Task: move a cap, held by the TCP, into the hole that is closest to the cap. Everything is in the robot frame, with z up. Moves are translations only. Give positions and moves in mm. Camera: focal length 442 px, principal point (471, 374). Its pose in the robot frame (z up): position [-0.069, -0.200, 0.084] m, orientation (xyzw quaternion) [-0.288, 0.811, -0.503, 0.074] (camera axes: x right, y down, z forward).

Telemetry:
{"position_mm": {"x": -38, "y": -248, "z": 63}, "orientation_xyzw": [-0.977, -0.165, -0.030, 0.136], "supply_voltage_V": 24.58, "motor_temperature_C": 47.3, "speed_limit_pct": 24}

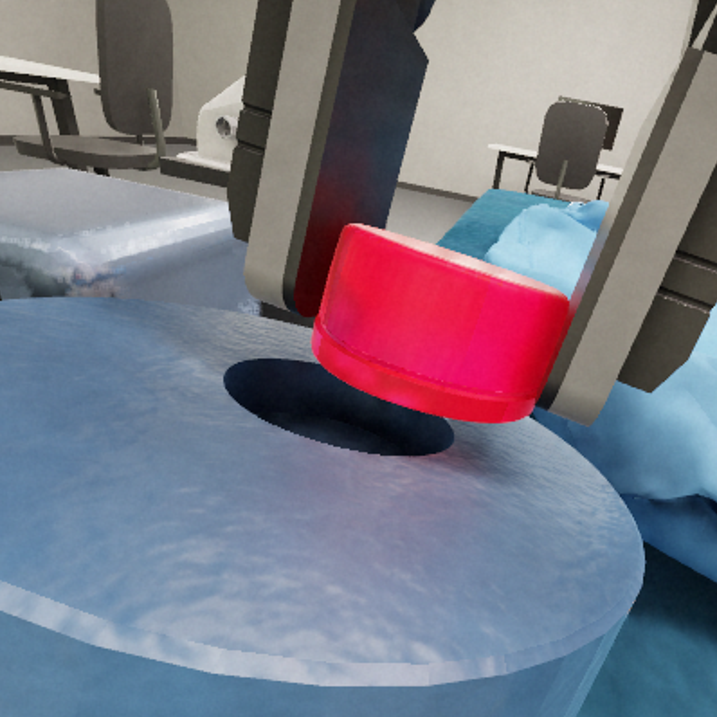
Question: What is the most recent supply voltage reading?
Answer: 24.58 V
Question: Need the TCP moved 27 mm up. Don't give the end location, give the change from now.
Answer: {"x": 0, "y": 0, "z": 27}
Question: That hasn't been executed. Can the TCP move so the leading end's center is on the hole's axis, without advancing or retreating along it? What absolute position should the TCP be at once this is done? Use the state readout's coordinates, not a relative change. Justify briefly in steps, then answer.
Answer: Now at {"x": -38, "y": -248, "z": 63}
Move by {"x": 9, "y": 3, "z": 1}
x: -38 + 9 = -29
y: -248 + 3 = -245
z: 63 + 1 = 64
Answer: {"x": -29, "y": -245, "z": 64}
